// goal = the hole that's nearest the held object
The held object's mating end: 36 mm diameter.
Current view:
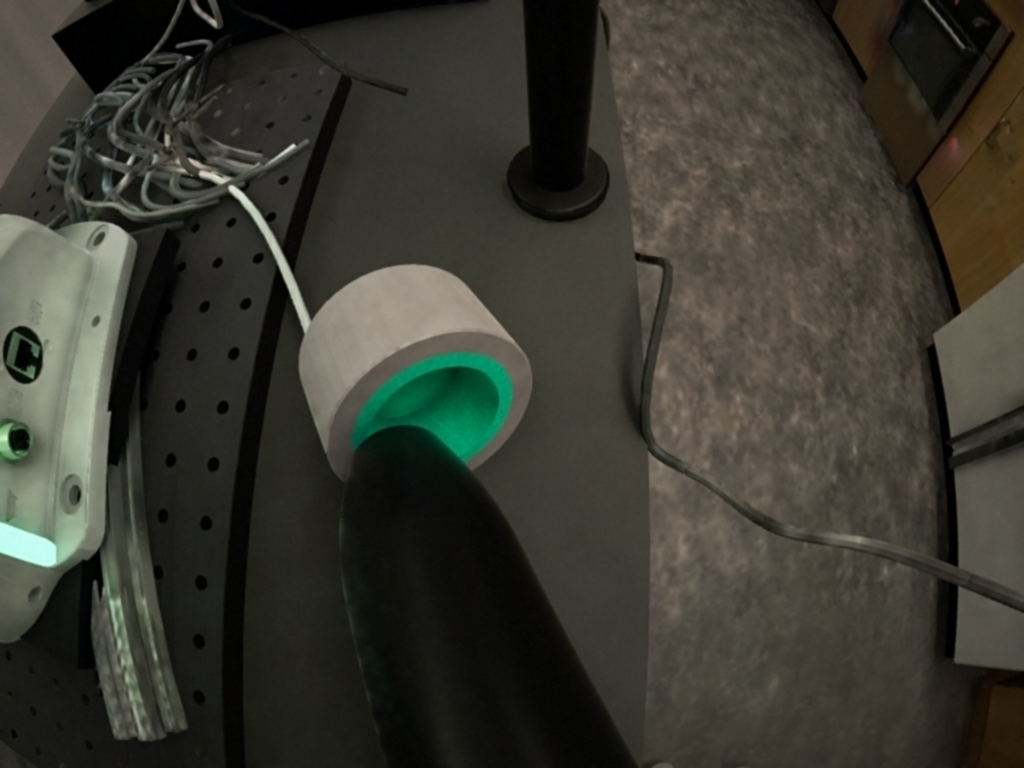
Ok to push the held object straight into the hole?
No. Swing the held object's back end 6° right and 10° farther from the camera, pivoting on its leading end. Shift the held object 1.34 cm right. Then slide it straight in.
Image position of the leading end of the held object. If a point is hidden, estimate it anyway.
(397, 459)
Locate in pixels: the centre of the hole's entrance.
(435, 423)
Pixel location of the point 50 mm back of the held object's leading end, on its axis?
(452, 627)
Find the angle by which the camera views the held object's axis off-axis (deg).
44°
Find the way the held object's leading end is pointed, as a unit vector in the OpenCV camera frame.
[-0.36, -0.56, 0.75]
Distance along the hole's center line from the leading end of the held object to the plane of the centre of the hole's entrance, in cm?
0.40 cm
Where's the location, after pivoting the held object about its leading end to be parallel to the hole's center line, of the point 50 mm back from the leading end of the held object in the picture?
(487, 627)
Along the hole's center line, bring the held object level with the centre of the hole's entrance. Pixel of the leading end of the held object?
(391, 448)
